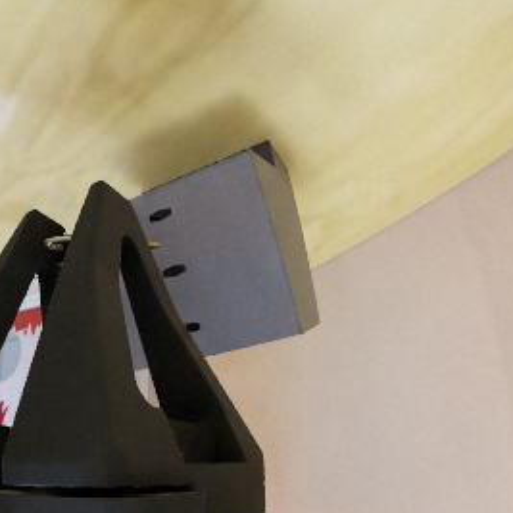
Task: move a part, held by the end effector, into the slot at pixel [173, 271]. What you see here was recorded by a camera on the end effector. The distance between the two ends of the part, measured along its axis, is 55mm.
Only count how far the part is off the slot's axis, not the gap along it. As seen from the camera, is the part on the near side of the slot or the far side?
near

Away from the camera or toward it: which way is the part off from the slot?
toward

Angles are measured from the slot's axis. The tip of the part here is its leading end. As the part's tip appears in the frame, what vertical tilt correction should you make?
Tip tilted down

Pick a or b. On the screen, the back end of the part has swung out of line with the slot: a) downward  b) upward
a

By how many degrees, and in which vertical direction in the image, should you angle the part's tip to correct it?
3° down

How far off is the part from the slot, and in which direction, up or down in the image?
8.6 mm up

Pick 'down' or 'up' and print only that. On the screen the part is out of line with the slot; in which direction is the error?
up
